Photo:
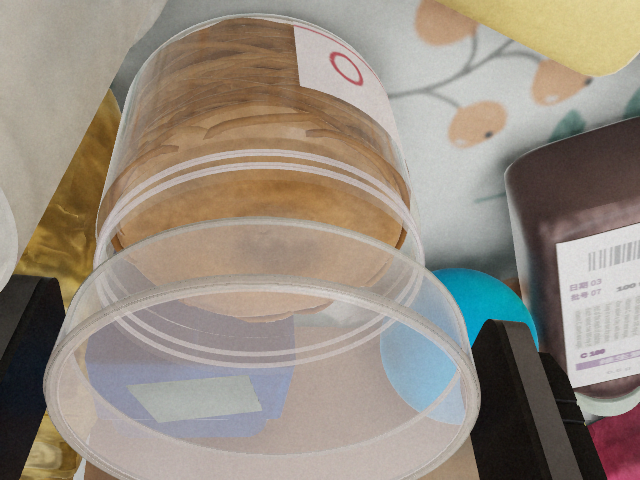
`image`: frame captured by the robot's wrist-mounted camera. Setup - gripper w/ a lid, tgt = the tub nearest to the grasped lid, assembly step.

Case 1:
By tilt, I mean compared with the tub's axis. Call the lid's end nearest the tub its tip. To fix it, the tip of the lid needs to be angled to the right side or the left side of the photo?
It needs to be angled to the left side.
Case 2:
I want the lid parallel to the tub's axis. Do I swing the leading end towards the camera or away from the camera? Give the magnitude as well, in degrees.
5° towards
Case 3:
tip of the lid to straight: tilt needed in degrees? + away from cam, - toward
-5°
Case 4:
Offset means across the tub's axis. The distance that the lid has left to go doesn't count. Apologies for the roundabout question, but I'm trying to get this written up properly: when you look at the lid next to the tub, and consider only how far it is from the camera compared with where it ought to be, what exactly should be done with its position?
Move it farther from the camera
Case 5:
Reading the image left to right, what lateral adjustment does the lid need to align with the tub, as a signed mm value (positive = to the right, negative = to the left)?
-0.8 mm
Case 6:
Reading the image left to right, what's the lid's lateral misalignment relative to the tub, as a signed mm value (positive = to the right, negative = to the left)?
+0.8 mm
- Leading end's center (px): [269, 362]
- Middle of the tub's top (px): [264, 287]
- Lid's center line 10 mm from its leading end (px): [267, 404]
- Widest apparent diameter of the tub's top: 334 px
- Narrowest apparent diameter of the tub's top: 204 px
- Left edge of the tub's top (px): [95, 294]
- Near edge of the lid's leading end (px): [267, 214]
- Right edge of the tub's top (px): [423, 282]
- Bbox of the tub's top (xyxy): [92, 164, 426, 369]
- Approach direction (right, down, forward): [-0.08, -0.75, 0.66]
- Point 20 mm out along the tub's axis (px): [266, 359]
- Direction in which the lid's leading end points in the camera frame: [-0.01, -0.69, 0.73]
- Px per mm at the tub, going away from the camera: 2.4
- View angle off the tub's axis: 53°
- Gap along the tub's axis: 0.0242 m
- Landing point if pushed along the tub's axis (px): [266, 273]
